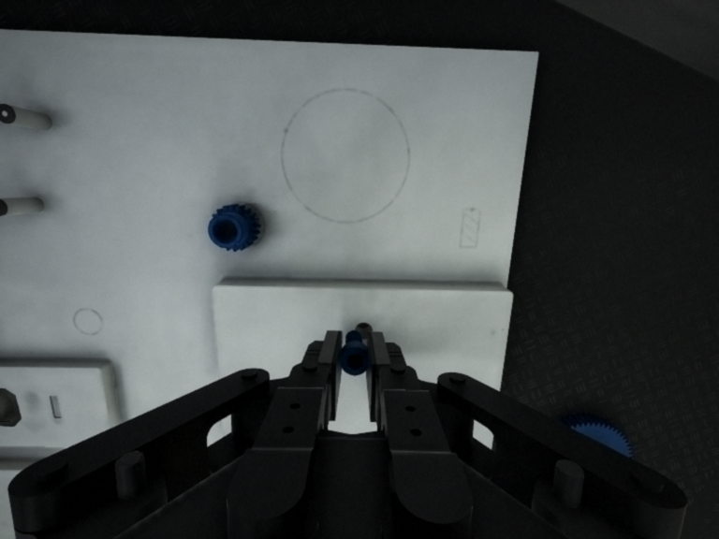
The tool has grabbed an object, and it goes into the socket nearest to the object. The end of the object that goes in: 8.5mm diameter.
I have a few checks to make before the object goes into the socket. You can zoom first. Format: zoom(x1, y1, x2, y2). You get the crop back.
zoom(300, 290, 400, 390)
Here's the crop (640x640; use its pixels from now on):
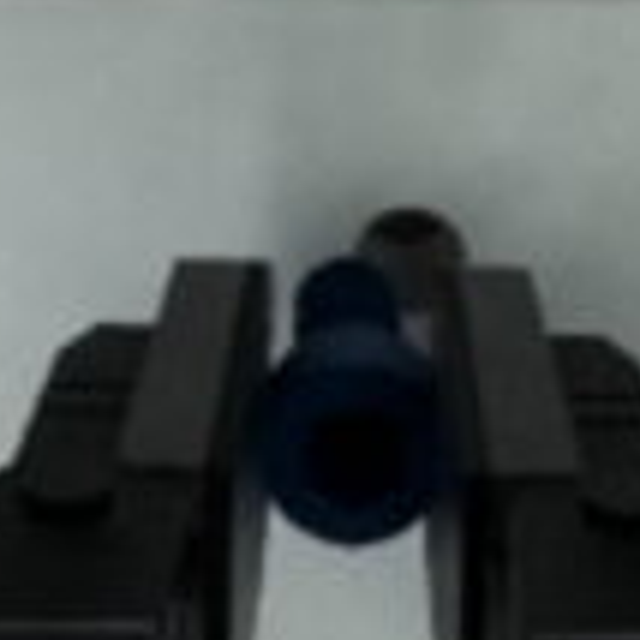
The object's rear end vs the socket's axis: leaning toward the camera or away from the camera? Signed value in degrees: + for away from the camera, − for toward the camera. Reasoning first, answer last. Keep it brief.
Leading end at (345, 305)
20 mm back along its center line: (351, 404)
If it were straight, that would be at (348, 428)
The difference has a component of 23.2 px toward the camera
At about 12.99 px/mm, that's 23.2 / 12.99 = 1.8 mm
Its rear end leans asin(1.8 / 20) = 5° that way, so its leading end points away from the camera
=> -5
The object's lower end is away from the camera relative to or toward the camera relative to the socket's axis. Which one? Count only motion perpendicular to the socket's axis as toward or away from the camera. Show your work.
Leading end at (345, 305), socket at (409, 262)
Gap along the axis ≈ 2.3 mm
Pushed straight in, it lands at (345, 293)
Its miss has a component of 27.2 px away from the camera
Scale that way ≈ 11.58 px/mm
Offset = 27.2 / 11.58 = 2.3 mm
=> away
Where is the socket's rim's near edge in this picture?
(406, 209)
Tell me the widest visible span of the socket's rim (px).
113 px
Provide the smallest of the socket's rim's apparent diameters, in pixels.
104 px
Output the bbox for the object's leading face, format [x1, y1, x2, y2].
[293, 254, 398, 355]
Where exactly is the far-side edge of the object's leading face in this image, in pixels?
(348, 355)
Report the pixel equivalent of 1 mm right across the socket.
12.5
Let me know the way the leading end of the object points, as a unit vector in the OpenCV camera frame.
[-0.04, -0.15, 0.99]
